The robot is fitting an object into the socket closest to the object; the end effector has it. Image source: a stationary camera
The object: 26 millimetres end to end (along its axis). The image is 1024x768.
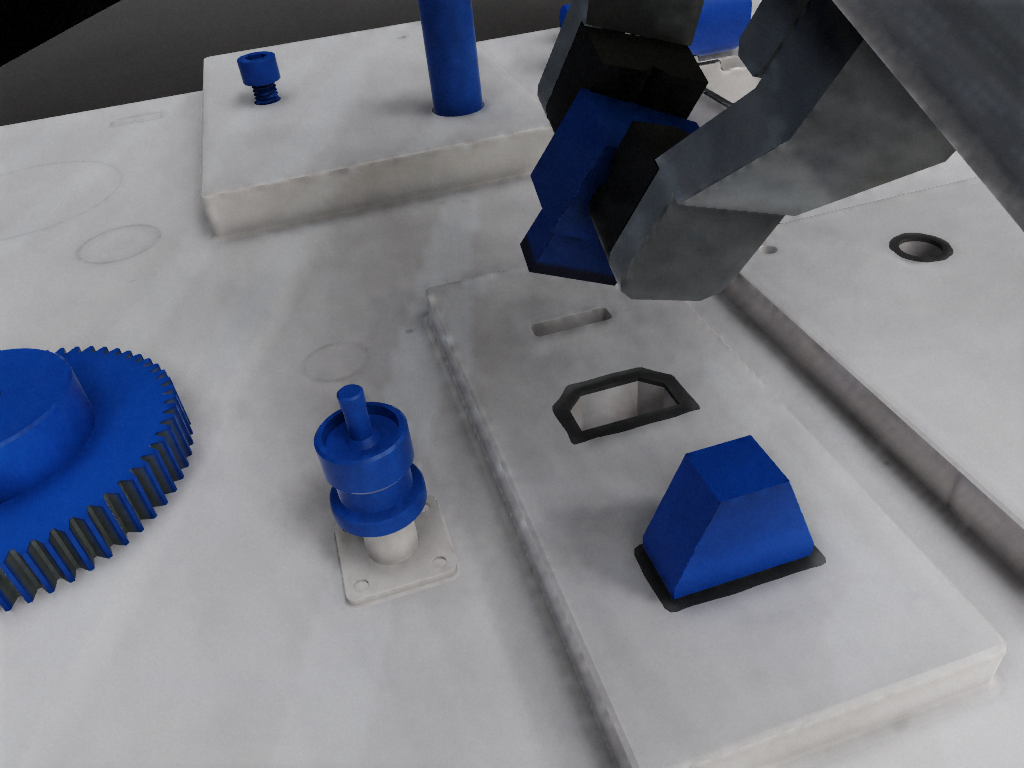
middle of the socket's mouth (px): [620, 400]
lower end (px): [566, 260]
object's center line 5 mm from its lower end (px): [581, 238]
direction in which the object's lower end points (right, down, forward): [-0.43, 0.58, 0.69]
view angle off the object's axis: 56 degrees
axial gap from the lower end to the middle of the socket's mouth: 26 mm
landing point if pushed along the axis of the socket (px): [573, 386]
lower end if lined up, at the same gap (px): [620, 271]
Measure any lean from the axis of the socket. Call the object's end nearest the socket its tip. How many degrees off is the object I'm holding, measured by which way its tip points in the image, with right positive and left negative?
-31°
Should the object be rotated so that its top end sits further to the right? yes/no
no
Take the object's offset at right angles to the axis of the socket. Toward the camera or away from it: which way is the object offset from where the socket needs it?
Away
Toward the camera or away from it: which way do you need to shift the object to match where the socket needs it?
Toward
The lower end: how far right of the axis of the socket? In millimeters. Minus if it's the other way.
-8
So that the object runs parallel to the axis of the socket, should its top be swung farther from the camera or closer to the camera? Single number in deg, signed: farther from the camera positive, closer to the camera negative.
10
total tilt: 33 degrees
